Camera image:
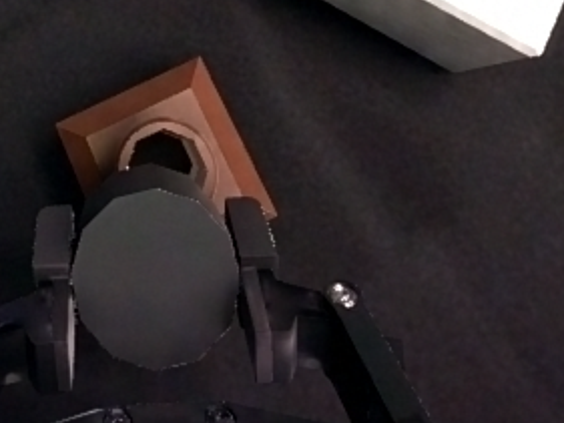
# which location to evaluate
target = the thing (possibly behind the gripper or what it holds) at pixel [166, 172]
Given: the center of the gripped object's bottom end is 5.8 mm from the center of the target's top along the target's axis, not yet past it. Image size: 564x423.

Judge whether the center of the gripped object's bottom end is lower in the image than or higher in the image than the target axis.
Lower
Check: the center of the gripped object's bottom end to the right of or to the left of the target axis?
Left
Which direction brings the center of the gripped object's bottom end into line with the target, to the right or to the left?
Right
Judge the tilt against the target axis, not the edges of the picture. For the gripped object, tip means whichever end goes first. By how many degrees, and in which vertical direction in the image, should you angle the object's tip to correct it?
11° down
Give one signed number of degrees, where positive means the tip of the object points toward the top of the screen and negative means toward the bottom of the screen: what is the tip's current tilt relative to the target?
11
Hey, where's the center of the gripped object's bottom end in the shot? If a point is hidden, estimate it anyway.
(149, 241)
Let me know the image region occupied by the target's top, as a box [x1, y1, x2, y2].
[116, 119, 216, 227]
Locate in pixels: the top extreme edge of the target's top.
(164, 118)
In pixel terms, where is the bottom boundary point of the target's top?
(168, 227)
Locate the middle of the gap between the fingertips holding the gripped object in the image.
(150, 245)
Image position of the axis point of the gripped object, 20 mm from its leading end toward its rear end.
(154, 274)
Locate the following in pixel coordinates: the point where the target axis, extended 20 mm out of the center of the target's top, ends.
(169, 175)
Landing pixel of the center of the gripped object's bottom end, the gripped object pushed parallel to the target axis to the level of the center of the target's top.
(149, 238)
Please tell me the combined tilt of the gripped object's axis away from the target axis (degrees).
11°
